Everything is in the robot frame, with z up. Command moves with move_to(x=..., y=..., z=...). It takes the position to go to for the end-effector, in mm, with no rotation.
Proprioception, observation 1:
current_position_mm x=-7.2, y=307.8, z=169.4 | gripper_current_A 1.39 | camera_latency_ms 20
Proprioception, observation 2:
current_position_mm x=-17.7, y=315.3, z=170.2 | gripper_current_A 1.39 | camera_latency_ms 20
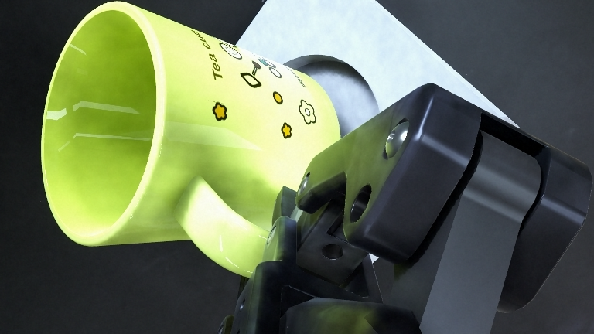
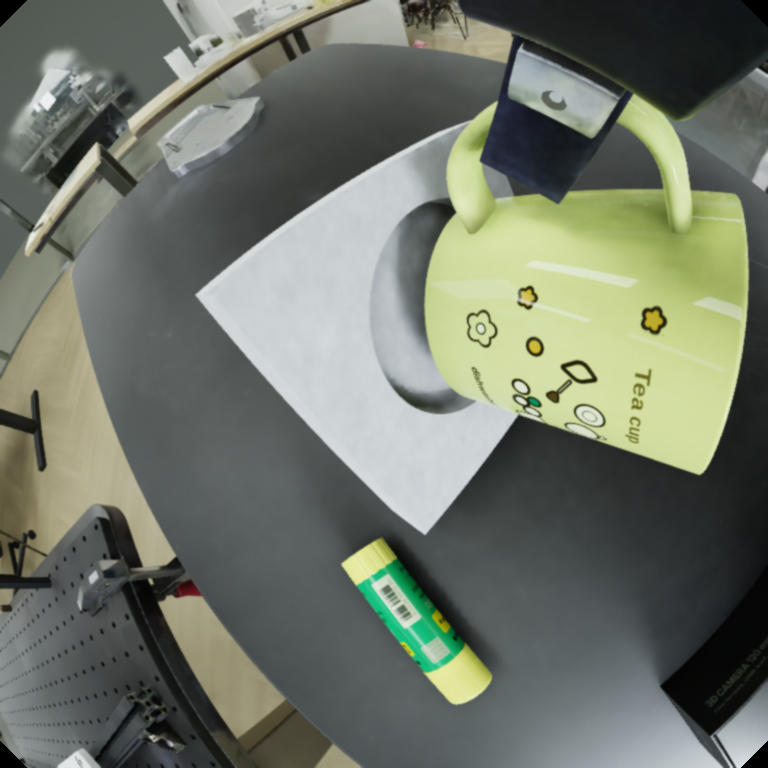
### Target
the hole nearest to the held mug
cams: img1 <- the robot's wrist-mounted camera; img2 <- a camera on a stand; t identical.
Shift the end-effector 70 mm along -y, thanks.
move_to(x=-17.7, y=245.3, z=170.2)
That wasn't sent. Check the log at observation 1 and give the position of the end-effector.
x=-7.2, y=307.8, z=169.4
